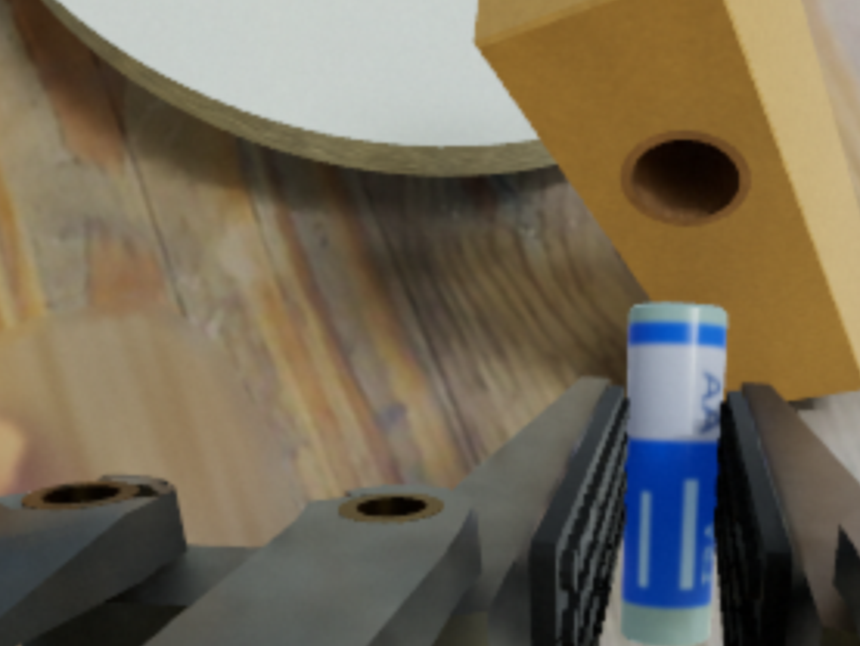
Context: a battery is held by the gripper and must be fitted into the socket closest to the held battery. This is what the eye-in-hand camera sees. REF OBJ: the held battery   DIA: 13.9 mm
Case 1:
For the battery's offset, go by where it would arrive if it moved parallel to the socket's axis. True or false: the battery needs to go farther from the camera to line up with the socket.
True

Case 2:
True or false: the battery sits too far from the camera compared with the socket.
False

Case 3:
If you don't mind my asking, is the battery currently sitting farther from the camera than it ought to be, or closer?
closer

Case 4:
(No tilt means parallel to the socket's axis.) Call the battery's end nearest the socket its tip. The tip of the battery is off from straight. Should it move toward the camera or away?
away

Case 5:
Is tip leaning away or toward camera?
toward

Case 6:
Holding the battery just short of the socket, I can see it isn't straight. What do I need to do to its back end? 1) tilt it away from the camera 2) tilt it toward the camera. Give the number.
2
